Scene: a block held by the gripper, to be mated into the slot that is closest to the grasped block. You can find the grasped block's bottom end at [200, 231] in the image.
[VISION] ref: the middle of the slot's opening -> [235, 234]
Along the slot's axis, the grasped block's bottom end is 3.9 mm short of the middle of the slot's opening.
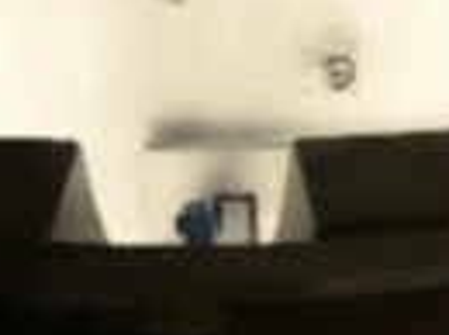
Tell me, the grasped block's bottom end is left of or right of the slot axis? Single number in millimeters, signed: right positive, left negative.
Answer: -9

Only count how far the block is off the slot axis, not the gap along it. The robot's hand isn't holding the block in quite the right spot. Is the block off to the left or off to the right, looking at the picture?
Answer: It's off to the left.

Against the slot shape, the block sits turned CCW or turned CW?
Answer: CCW

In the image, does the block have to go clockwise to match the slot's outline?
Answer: Yes.

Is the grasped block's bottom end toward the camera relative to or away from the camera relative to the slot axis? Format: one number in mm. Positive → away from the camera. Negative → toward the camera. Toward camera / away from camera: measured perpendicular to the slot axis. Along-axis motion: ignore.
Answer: -2

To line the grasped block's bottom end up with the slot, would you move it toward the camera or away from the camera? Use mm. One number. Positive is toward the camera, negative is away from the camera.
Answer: -2

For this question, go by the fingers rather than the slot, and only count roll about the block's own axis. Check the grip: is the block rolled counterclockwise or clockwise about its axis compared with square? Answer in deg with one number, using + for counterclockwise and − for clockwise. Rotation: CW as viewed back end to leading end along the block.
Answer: +9

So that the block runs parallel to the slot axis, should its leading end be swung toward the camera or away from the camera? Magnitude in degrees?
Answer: Can't tell exactly from this view: somewhere between 3° toward and 30° away. A closer look or another angle would help.

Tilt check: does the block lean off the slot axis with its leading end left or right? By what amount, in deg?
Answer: Unclear from this view: probably between 11° left and 19° right. A closer look or another angle would help.
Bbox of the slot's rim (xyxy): [221, 200, 249, 265]
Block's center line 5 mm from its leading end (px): [200, 240]
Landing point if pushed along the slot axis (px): [200, 226]
